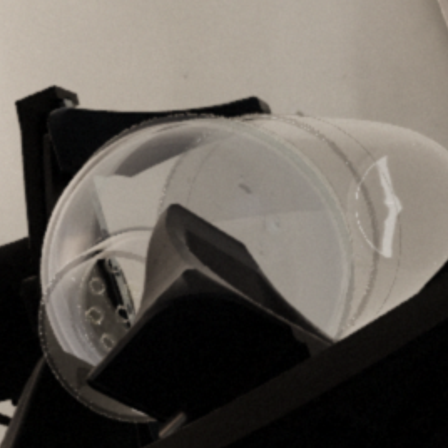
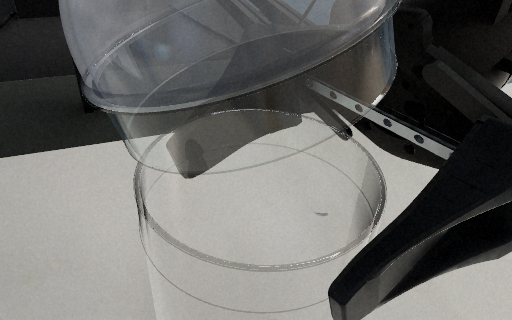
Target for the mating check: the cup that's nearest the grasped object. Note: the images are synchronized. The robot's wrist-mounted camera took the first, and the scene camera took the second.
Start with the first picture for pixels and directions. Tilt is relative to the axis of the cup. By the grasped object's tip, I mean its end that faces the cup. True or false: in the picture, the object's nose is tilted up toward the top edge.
True
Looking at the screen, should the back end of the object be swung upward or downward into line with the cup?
upward
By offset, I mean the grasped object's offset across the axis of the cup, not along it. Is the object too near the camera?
Yes
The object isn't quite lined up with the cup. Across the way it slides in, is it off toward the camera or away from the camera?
toward
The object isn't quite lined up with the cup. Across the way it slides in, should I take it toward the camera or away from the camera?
away
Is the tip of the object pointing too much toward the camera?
No
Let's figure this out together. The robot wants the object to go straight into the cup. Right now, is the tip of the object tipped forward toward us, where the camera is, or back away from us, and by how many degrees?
Back away from us, 15.5 degrees.
